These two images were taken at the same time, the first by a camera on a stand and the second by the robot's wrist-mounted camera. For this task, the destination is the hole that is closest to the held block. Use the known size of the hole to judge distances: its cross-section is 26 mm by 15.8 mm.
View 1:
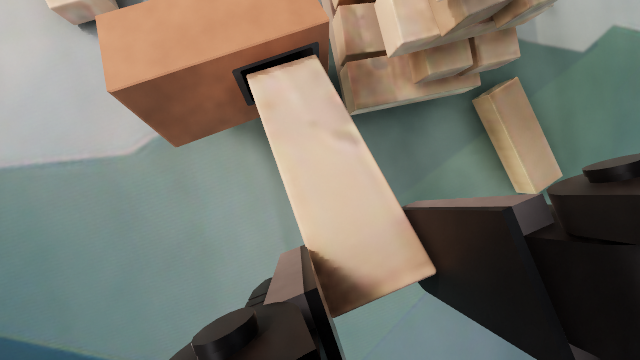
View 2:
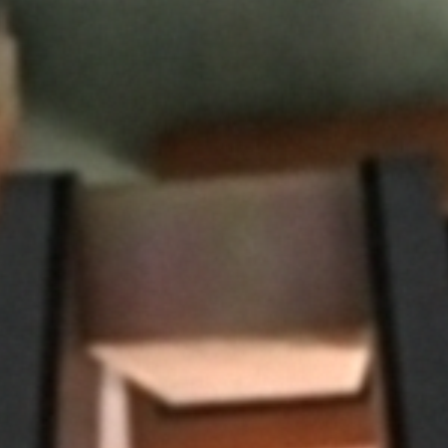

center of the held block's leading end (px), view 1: (285, 80)
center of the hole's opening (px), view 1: (280, 76)
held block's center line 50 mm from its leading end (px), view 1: (338, 201)
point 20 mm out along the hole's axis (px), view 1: (300, 119)
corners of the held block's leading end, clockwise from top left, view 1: (245, 73), (316, 52), (318, 86), (257, 105)
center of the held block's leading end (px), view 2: (259, 342)
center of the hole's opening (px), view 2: (266, 344)
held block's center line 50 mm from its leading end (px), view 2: (237, 295)
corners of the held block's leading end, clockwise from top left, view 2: (161, 294), (349, 281), (359, 390), (168, 403)
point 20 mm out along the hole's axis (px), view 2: (252, 313)
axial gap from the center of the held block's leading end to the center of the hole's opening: 2.7 mm
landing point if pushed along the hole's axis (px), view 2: (261, 346)
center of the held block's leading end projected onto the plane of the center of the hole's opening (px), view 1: (282, 75)

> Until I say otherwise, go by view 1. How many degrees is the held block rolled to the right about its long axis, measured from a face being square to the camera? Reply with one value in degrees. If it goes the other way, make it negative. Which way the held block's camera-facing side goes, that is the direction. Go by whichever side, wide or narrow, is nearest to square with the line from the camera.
10

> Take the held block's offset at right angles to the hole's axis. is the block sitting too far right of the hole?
yes

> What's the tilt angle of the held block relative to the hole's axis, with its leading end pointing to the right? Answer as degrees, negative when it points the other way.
1

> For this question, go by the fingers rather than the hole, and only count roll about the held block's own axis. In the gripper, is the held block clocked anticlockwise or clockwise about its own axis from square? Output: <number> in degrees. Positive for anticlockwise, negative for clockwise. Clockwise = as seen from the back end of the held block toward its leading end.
1

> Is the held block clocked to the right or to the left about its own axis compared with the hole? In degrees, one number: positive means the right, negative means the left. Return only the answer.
1

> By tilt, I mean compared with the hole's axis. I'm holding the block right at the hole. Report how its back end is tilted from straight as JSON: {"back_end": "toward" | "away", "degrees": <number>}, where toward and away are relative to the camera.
{"back_end": "toward", "degrees": 6}

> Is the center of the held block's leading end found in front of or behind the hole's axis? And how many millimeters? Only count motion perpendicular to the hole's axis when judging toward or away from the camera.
in front, 0.1 mm

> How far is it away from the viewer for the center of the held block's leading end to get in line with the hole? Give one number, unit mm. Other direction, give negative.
0.1
